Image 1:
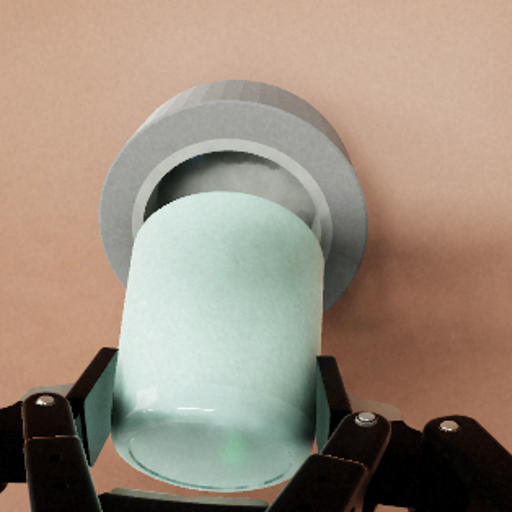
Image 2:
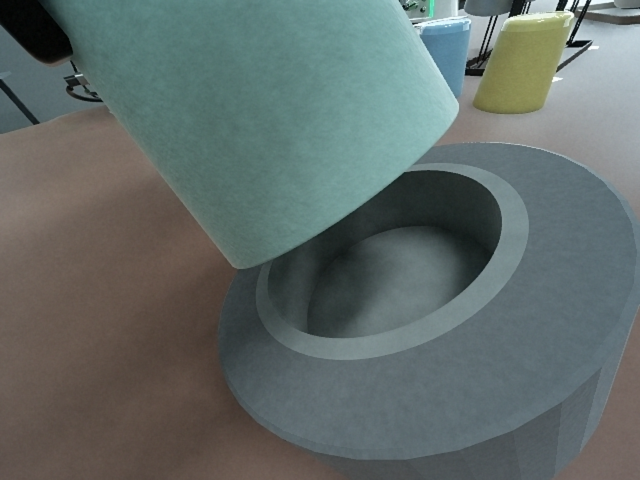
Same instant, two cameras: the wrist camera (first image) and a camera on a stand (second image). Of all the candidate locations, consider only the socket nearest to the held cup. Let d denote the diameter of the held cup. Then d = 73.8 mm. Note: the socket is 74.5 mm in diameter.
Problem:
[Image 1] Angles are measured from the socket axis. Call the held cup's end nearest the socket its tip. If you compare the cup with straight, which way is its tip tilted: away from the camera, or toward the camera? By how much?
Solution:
Toward the camera, 13.0 degrees
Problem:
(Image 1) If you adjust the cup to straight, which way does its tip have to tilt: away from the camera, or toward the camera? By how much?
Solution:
Away from the camera, 13.0 degrees
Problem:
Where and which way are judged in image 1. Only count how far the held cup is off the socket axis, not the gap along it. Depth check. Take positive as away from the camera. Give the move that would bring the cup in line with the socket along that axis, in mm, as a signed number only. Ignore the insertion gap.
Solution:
-4.0
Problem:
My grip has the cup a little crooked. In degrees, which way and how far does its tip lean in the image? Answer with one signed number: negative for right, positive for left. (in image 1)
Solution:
2.6°
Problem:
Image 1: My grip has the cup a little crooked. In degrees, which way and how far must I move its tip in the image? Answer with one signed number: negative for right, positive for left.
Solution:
-2.6°
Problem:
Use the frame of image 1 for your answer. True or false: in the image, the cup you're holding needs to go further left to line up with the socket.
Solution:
True
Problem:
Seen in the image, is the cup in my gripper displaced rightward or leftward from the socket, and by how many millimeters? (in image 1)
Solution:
Rightward, 0.8 mm
